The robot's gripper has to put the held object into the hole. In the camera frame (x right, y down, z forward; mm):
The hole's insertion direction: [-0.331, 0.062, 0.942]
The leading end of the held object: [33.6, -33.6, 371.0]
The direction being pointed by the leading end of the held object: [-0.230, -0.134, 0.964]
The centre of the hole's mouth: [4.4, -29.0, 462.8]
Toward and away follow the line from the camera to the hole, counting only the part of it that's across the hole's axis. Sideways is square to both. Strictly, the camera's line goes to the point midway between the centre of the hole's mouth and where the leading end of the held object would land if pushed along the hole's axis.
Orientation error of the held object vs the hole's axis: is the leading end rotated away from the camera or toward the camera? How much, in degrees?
9° away

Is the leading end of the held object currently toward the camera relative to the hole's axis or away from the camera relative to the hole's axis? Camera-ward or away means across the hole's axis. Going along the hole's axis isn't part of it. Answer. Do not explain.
Toward

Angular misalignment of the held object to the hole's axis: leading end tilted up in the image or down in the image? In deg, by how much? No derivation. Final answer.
9° up
